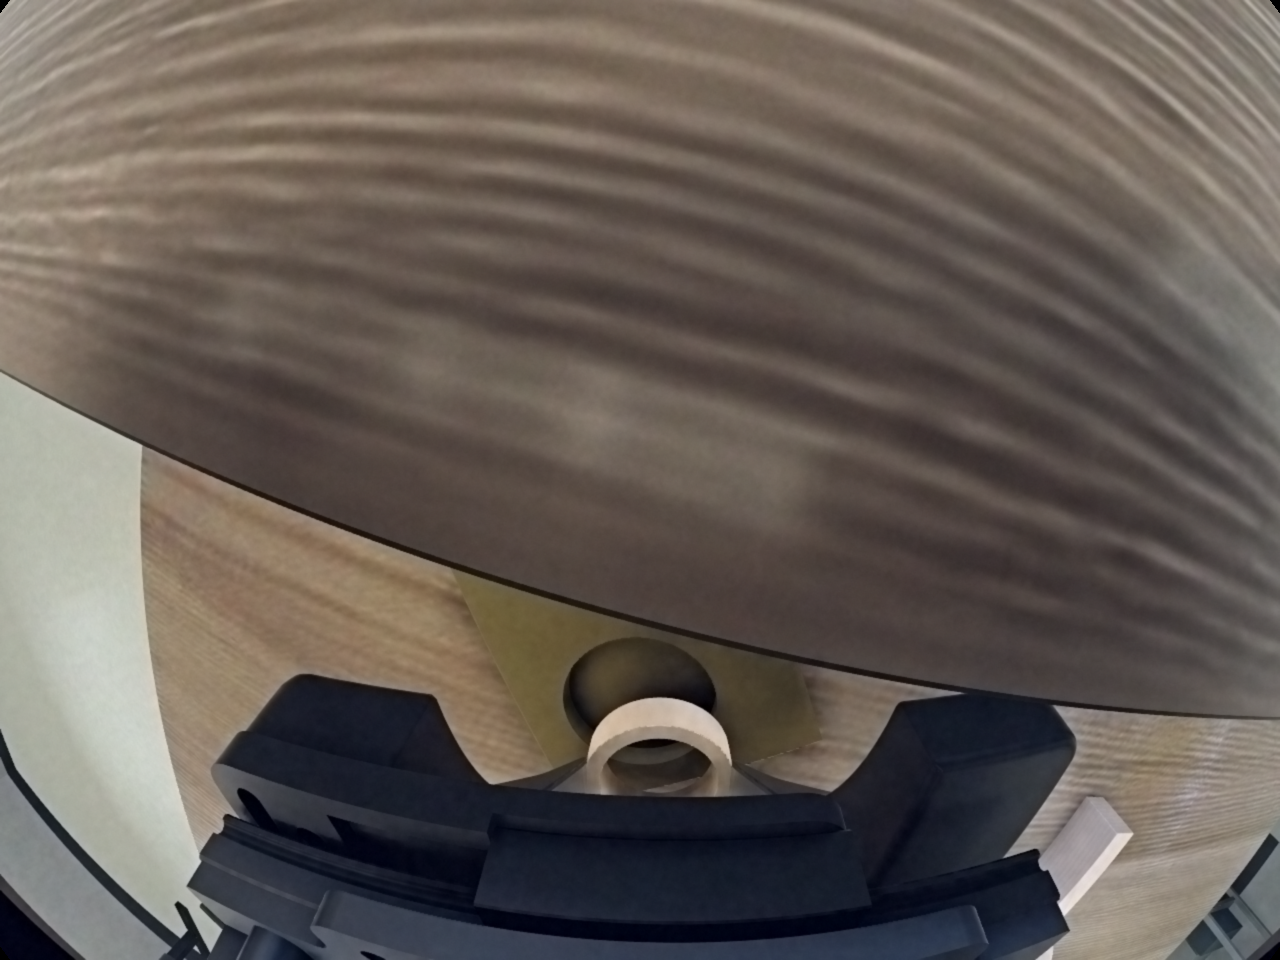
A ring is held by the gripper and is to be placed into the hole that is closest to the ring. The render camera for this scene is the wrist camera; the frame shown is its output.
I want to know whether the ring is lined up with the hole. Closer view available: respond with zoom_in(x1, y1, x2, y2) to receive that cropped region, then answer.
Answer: zoom_in(530, 600, 820, 890)
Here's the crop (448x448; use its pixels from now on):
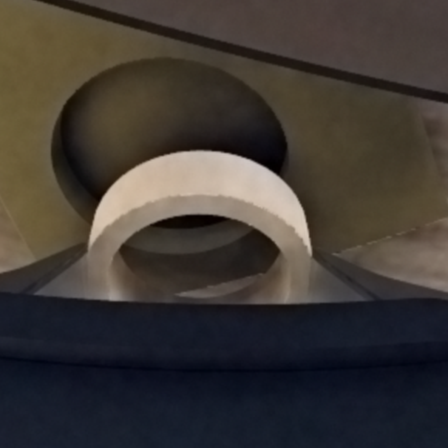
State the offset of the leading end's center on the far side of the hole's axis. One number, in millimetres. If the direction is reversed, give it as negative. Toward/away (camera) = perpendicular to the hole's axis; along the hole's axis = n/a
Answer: 13.2
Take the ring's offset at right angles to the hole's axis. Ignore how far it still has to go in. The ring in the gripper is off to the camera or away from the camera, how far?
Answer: Away from the camera, 13.2 mm.
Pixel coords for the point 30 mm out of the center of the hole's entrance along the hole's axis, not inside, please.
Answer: (150, 256)
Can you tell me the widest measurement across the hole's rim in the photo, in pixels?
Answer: 238
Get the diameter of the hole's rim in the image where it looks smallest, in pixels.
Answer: 194
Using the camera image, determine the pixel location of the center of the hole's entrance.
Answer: (168, 162)
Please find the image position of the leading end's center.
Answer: (199, 236)
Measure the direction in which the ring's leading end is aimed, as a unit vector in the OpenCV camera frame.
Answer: [0.04, -0.15, 0.99]
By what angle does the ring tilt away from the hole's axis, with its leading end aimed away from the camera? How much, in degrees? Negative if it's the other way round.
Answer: 1
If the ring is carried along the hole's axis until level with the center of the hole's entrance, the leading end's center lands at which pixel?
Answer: (201, 221)
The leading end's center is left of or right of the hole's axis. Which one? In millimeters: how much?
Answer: 8.1 mm right
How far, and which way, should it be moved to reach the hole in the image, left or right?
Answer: 8.1 mm left
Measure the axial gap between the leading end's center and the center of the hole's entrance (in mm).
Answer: 5.3
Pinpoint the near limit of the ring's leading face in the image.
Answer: (213, 149)
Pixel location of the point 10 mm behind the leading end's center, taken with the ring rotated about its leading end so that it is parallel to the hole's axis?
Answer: (195, 268)
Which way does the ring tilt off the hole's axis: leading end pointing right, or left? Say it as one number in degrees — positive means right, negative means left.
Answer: -3
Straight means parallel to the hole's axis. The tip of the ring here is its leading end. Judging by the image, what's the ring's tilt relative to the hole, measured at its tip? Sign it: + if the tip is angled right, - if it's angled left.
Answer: -3°
